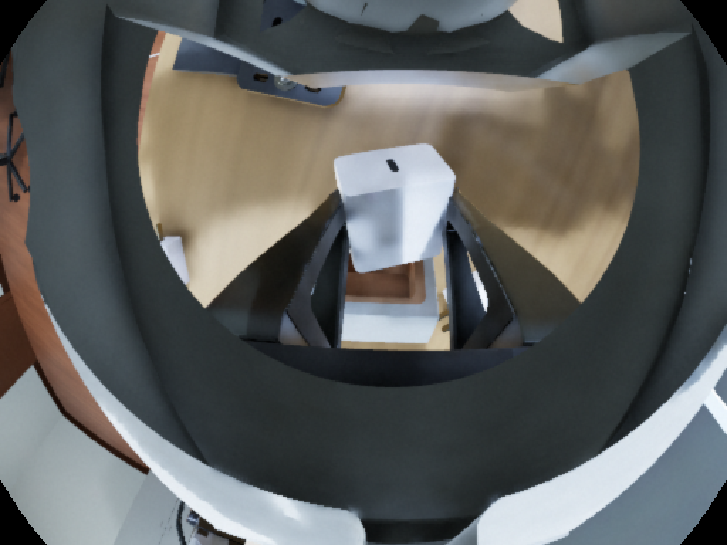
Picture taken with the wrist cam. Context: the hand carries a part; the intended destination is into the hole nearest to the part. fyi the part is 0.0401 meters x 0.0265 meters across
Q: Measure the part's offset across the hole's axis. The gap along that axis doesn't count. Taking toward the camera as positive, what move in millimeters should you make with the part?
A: 3.1 mm
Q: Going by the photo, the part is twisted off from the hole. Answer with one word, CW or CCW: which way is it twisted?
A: CCW
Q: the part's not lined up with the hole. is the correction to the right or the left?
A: to the left
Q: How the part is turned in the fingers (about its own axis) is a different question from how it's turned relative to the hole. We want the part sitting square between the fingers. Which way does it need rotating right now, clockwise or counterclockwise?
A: It needs rotating clockwise, by 17°.
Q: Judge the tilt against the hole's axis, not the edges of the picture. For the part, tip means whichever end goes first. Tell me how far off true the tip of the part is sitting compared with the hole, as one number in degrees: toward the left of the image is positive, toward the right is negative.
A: -3°
